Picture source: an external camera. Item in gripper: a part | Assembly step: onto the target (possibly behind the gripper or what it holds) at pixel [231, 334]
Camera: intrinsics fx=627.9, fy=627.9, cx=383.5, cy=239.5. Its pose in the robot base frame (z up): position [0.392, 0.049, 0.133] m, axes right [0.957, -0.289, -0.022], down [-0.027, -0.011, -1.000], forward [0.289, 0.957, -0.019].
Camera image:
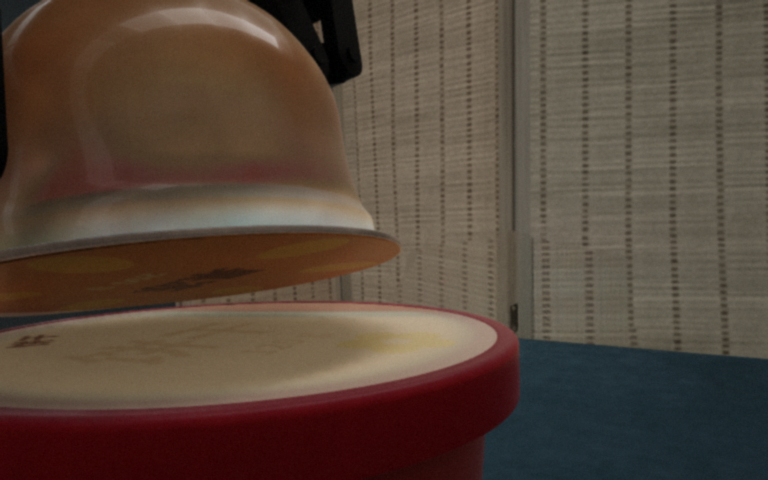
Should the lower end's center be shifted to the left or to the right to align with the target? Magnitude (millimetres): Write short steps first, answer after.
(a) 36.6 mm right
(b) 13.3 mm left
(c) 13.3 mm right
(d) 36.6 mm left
Lower end at (162, 285), target at (231, 334)
Gap along the axis ≈ 11.3 mm
Pushed straight on, it lands at (164, 341)
Its miss has a component of 67.2 px to the left
Scale that way ≈ 5.07 px/mm
Offset = 67.2 / 5.07 = 13.3 mm
So: c
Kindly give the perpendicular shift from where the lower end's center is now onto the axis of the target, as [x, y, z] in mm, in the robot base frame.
[13.3, 3.5, 0.0]
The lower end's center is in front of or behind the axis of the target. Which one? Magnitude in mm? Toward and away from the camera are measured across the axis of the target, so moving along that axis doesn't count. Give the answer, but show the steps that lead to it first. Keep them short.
Lower end at (162, 285), target at (231, 334)
Gap along the axis ≈ 11.3 mm
Pushed straight on, it lands at (164, 341)
Its miss has a component of 2.8 px toward the viewer
Scale that way ≈ 0.78 px/mm
Offset = 2.8 / 0.78 = 3.6 mm
So: in front, 3.6 mm
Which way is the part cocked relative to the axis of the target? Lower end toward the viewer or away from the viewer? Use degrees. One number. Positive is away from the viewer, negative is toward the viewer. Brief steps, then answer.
If it were straight, the part would be seen about 86° from end-on
It's seen about 97° from end-on
Its rear end leans 97 - 86 = 11° away from the viewer, so its lower end points toward the viewer
So: -11
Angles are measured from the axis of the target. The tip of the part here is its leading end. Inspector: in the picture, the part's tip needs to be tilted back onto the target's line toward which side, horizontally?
Left
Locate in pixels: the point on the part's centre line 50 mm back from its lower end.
(142, 51)
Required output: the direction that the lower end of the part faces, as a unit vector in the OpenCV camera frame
[0.14, 0.98, -0.15]
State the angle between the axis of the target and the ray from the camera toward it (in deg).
81 deg
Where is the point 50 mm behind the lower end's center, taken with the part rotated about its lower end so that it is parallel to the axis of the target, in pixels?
(155, 33)
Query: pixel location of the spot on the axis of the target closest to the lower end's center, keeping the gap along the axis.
(229, 280)
